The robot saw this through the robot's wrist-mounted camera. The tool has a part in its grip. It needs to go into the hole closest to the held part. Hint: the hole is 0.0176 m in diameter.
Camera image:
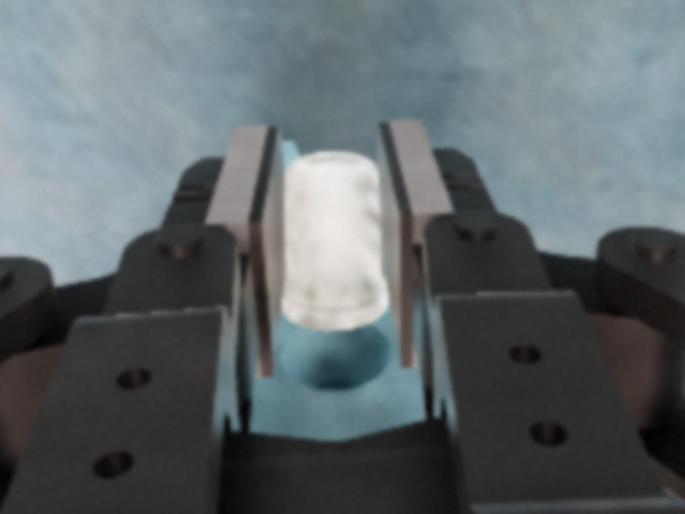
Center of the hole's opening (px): (335, 352)
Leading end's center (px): (335, 305)
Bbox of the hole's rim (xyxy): [280, 317, 391, 390]
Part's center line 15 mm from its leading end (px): (332, 215)
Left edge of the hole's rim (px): (279, 354)
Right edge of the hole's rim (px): (391, 349)
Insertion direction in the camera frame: [-0.03, 0.87, 0.49]
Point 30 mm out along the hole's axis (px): (332, 188)
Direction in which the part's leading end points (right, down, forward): [-0.01, 0.94, 0.33]
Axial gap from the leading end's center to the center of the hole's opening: 9.0 mm
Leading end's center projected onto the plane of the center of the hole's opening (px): (336, 351)
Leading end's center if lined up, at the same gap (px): (334, 306)
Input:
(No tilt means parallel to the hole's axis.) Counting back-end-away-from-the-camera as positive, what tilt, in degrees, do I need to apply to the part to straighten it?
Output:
-10.0 degrees
